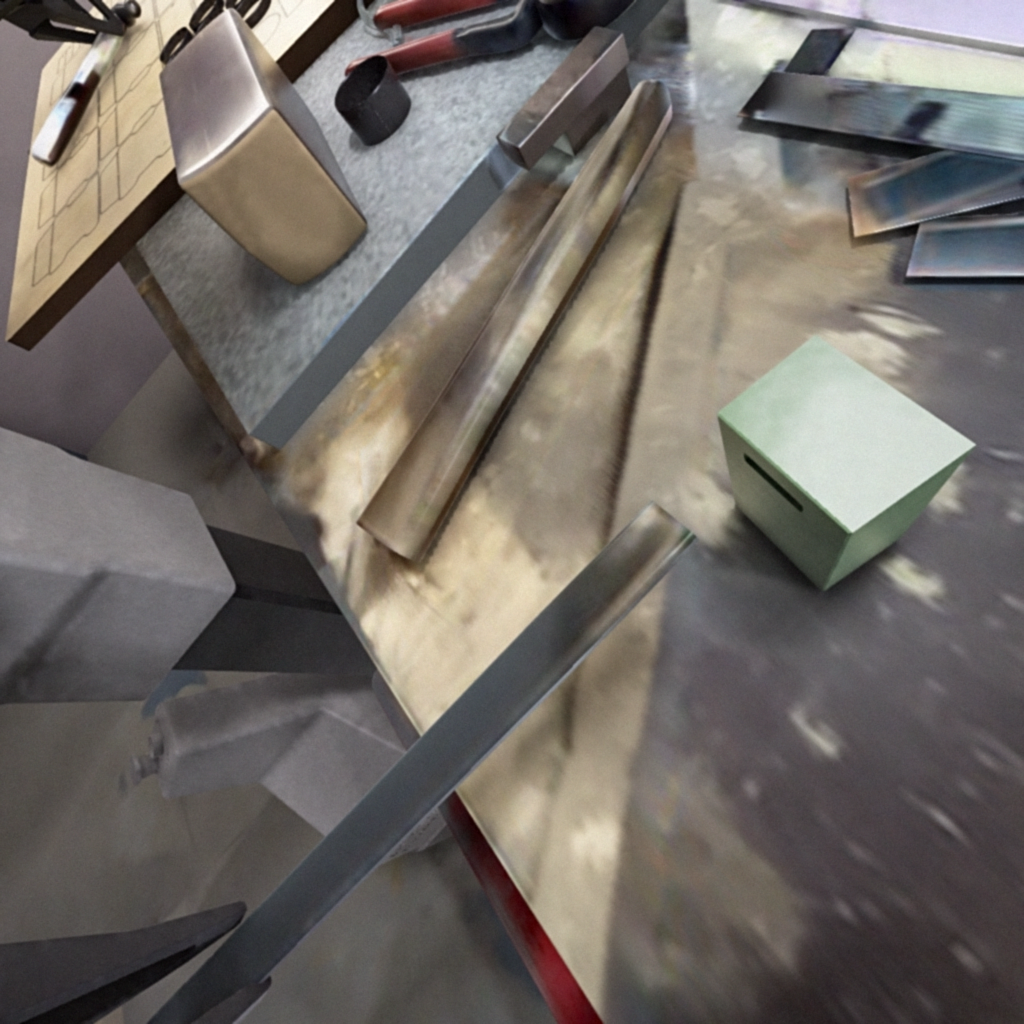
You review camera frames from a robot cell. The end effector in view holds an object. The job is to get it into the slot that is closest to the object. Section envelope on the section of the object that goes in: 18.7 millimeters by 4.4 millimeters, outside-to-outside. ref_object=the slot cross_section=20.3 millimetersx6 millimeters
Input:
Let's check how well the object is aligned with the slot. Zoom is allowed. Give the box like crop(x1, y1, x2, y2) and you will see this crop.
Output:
crop(470, 310, 890, 730)
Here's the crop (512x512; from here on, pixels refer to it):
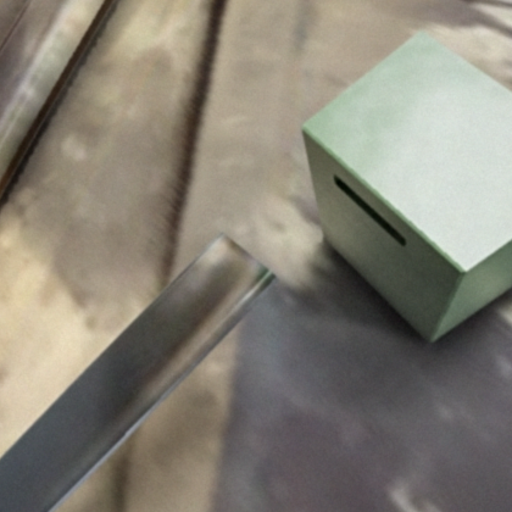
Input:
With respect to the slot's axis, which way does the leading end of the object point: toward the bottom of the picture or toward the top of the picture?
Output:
Up
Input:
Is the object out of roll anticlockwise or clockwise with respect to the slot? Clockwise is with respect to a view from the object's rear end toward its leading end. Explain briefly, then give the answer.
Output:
Across its leading end, its midline runs from [224, 234] to [276, 276]
Matched to the slot, that would run from [219, 229] to [281, 281]
So it's rolled about 20° anticlockwise
=> Anticlockwise
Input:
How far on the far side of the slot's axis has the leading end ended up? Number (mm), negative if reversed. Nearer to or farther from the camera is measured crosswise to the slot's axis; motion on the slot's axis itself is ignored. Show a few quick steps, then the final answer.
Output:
Leading end at [249, 254], slot at [368, 209]
Gap along the axis ≈ 24.5 mm
Pushed straight in, it lands at [344, 181]
Its miss has a component of 1.8 px nearer to the camera
Scale that way ≈ 1.21 px/mm
Offset = 1.8 / 1.21 = 1.5 mm
=> -1.5
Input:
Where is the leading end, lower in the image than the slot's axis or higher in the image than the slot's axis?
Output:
Higher
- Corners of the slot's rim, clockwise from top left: [333, 172], [406, 239], [404, 248], [334, 183]
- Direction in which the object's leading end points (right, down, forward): [0.67, -0.73, -0.15]
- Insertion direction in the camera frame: [0.76, -0.63, -0.17]
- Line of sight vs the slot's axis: 77°
